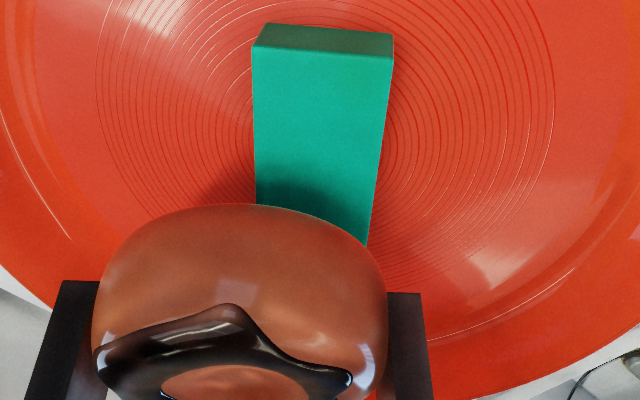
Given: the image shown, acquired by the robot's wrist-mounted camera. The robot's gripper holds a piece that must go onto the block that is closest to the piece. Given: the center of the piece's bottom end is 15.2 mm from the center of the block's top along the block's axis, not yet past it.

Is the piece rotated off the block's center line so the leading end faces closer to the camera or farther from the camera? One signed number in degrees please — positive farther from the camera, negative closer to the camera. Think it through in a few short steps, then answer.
Leading end at [251, 277]
20 mm back along its center line: [242, 364]
If it were straight, that would be at [230, 351]
The difference has a component of 13.0 px farther from the camera
At about 2.96 px/mm, that's 13.0 / 2.96 = 4.4 mm
Its back end leans asin(4.4 / 20) = 13° that way, so its leading end points closer to the camera
=> -13
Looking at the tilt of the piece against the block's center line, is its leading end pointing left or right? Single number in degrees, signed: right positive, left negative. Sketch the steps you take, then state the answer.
Leading end at [251, 277]
20 mm back along its center line: [242, 364]
If it were straight, that would be at [230, 351]
The difference has a component of 14.4 px right
At about 5.04 px/mm, that's 14.4 / 5.04 = 2.9 mm
Its back end leans asin(2.9 / 20) = 8° that way, so its leading end points left
=> -8
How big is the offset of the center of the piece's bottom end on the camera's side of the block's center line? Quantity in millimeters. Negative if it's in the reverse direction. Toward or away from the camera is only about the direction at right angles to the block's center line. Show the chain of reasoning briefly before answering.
Leading end at [251, 277], block at [314, 180]
Gap along the axis ≈ 15.2 mm
Pushed straight on, it lands at [263, 233]
Its miss has a component of 63.0 px farther from the camera
Scale that way ≈ 3.24 px/mm
Offset = 63.0 / 3.24 = 19.4 mm
=> -19.4
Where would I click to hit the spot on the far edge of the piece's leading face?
[238, 330]
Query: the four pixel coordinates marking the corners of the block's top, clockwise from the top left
[248, 45], [395, 58], [362, 280], [256, 269]
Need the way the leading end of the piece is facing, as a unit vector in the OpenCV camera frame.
[0.00, -0.78, 0.62]
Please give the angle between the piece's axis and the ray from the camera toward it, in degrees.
60 degrees
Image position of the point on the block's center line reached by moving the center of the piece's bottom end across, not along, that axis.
[306, 223]
